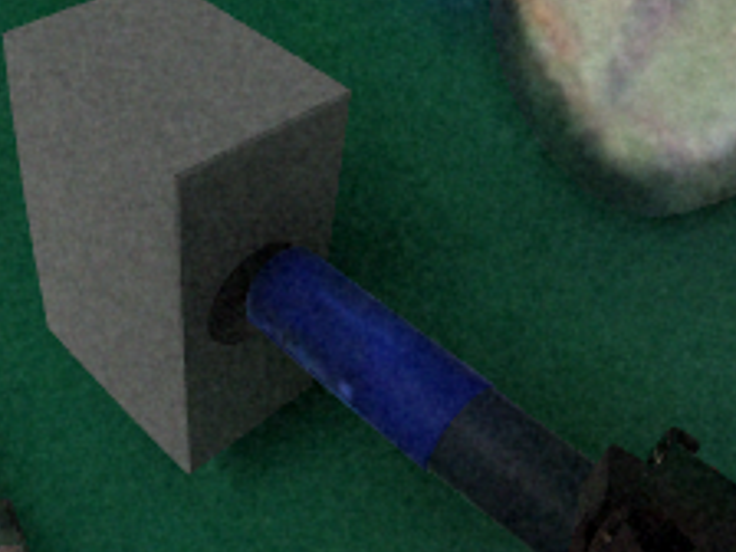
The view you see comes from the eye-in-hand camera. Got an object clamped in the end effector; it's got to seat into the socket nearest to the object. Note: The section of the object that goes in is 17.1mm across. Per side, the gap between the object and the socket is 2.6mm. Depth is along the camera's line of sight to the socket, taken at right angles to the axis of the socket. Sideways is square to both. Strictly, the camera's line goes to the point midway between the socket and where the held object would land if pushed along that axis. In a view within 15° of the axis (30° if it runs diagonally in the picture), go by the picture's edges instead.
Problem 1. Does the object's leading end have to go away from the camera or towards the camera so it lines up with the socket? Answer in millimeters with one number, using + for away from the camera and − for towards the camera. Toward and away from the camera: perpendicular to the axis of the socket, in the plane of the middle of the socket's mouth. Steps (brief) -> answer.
Leading end at (276, 282), socket at (255, 294)
Gap along the axis ≈ 2.8 mm
Pushed straight in, it lands at (265, 273)
Its miss has a component of 5.4 px towards the camera
Scale that way ≈ 2.79 px/mm
Offset = 5.4 / 2.79 = 1.9 mm
So: 1.9
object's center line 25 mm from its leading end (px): (380, 366)
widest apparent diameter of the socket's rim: 124 px
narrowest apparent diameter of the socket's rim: 62 px
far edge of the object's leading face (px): (293, 297)
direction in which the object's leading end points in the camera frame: [-0.75, -0.53, 0.40]
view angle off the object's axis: 60 degrees
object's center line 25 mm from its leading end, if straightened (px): (380, 366)
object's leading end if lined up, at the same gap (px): (266, 303)
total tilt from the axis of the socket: 1 degree
